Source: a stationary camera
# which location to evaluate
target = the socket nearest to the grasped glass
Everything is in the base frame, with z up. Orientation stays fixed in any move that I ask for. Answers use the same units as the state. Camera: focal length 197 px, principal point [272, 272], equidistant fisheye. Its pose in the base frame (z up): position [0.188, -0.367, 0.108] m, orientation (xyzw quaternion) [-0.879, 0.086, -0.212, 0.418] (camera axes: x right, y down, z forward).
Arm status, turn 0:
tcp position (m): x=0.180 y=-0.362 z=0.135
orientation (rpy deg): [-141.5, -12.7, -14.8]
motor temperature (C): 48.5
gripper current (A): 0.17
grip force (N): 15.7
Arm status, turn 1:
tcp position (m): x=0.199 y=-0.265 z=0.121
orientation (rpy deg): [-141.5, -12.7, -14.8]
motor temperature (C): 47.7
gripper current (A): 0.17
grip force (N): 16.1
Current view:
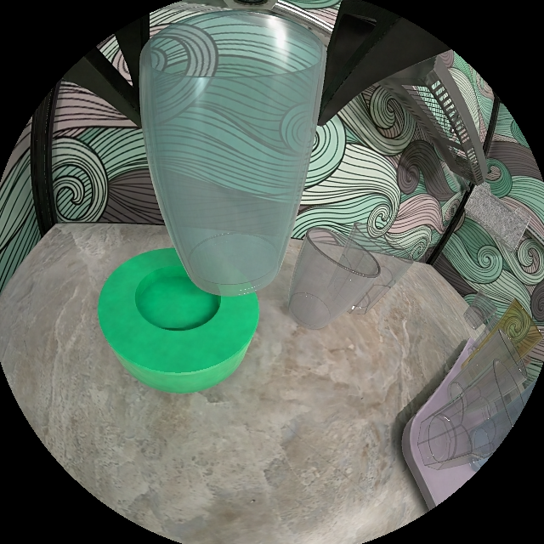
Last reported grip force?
16.1 N

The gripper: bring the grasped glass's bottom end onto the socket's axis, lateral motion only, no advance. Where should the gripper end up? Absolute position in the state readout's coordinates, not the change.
x=0.165 y=-0.259 z=0.121

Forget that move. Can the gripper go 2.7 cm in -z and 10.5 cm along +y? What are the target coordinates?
x=0.199 y=-0.160 z=0.094
